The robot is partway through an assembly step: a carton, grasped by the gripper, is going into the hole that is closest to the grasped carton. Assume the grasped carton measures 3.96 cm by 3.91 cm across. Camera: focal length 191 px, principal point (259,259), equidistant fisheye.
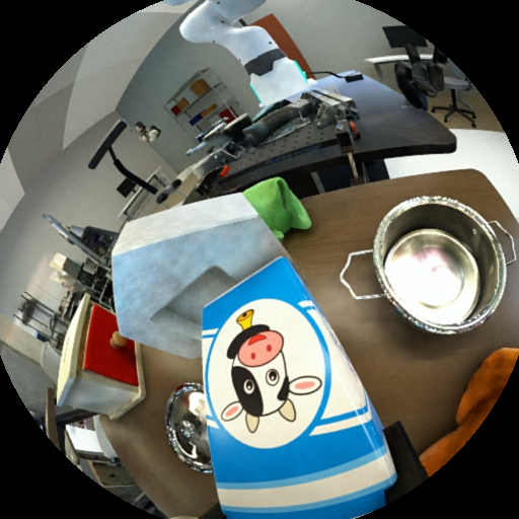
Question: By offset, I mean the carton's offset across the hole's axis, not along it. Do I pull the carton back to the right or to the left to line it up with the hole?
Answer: left
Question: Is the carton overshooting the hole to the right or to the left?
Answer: right
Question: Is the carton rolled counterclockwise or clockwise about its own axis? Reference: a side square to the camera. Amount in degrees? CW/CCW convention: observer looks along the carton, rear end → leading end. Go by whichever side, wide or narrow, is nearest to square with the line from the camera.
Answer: 21° counterclockwise
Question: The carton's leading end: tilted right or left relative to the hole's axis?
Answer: right
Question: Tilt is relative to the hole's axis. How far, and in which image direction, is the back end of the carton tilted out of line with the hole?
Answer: 7° to the left
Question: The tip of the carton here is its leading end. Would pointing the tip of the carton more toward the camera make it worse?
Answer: No
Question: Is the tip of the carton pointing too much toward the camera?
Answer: No
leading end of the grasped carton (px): (264,306)
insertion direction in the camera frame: [-0.33, -0.61, 0.72]
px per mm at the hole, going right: 2.2
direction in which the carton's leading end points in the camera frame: [-0.20, -0.54, 0.82]
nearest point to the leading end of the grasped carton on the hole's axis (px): (213,322)
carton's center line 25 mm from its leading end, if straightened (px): (288,357)
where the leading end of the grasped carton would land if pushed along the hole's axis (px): (261,299)
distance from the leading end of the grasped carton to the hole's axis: 2.31 cm
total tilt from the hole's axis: 10°
